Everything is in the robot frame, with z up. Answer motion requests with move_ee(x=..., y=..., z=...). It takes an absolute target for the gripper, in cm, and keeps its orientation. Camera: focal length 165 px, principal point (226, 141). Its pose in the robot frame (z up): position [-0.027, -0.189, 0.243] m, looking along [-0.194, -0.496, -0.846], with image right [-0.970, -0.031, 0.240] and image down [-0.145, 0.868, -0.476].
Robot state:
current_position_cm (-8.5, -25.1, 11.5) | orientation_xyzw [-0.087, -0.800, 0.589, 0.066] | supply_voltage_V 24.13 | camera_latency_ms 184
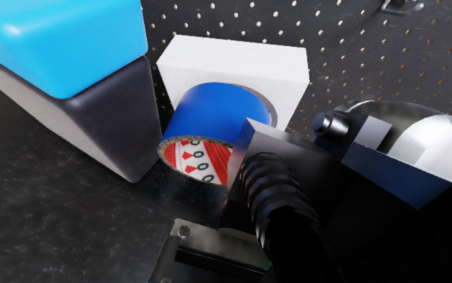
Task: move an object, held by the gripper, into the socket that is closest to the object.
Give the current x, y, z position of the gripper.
(-8.5, -25.1, 11.5)

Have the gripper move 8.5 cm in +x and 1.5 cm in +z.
move_ee(x=0.0, y=-25.1, z=13.0)
